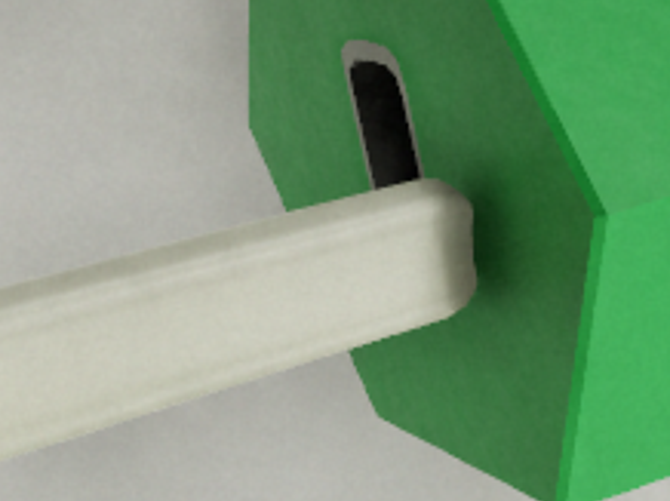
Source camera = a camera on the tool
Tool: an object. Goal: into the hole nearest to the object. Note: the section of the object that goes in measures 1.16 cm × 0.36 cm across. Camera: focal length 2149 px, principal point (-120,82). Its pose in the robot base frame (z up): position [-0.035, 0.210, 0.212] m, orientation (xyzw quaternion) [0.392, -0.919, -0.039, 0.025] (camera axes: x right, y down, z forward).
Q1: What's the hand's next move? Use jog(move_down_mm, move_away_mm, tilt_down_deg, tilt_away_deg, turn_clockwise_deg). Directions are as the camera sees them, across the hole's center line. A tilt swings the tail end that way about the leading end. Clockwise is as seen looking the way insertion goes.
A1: jog(-6.9, 9.2, 2, 0, -16)
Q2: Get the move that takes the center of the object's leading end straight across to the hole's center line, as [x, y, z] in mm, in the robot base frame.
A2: [5.2, -0.4, -10.2]
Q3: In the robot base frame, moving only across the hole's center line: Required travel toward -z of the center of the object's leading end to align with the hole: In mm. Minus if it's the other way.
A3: 10.2
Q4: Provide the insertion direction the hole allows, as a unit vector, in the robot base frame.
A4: [-0.47, -0.86, -0.21]
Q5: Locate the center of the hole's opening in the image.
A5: (392,163)
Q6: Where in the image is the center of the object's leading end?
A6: (466,239)
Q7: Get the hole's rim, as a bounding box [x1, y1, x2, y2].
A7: [350, 59, 435, 267]
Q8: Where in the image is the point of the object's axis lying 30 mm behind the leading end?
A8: (72,354)
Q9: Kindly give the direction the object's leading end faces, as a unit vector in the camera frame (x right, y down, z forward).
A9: [0.95, -0.25, 0.20]
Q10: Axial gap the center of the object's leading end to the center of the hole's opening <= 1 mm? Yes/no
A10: Yes
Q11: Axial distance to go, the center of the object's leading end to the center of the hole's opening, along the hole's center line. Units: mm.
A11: 0.6 mm
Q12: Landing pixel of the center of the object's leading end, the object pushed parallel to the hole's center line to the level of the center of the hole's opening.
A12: (474,237)
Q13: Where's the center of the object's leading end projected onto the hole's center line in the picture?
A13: (385,165)
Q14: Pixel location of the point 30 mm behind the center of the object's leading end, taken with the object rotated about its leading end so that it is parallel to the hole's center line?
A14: (75,366)
